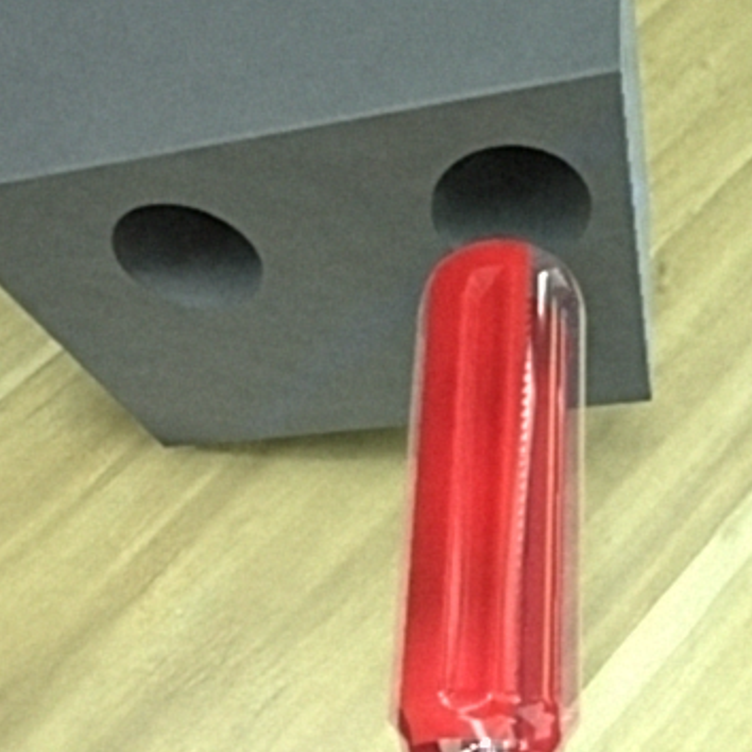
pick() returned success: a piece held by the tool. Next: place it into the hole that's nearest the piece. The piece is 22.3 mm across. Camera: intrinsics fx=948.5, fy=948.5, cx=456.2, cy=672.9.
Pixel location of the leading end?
(502, 282)

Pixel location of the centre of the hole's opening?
(510, 211)

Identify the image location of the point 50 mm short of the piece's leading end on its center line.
(487, 628)

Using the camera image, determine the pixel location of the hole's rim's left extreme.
(430, 209)

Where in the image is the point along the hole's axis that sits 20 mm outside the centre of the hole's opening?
(506, 325)

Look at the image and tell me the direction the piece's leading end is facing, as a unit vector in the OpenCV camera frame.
[0.05, -0.95, 0.30]

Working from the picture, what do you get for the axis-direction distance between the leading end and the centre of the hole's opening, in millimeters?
18.7 mm

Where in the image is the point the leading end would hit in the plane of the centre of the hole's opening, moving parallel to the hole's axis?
(507, 172)

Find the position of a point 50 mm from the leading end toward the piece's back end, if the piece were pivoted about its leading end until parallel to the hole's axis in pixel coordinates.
(488, 629)

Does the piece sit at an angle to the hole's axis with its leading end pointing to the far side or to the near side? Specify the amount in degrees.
0 degrees

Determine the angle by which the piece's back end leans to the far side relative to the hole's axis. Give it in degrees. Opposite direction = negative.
0

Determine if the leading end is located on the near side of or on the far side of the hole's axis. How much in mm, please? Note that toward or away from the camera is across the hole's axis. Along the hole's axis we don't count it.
near side, 7.3 mm
